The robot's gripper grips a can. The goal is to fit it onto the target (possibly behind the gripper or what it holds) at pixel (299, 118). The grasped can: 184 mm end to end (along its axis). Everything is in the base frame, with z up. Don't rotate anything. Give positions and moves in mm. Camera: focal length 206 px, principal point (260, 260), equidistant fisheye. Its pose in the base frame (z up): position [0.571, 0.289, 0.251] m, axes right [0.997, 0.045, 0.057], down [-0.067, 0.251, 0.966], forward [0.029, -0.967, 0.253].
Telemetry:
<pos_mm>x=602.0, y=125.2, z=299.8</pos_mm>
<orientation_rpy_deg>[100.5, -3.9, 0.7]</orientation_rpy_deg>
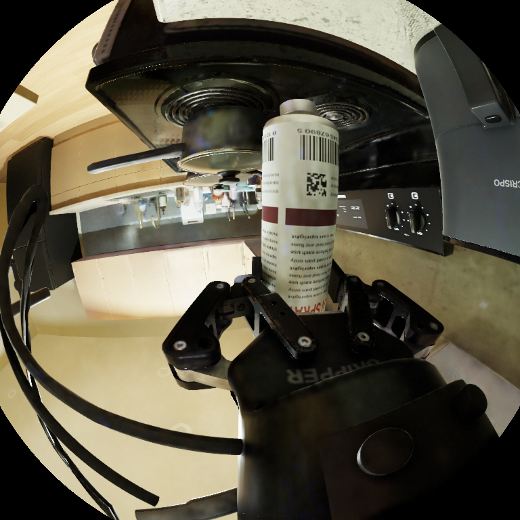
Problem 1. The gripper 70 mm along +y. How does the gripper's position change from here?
x=0.0, y=70.0, z=0.0
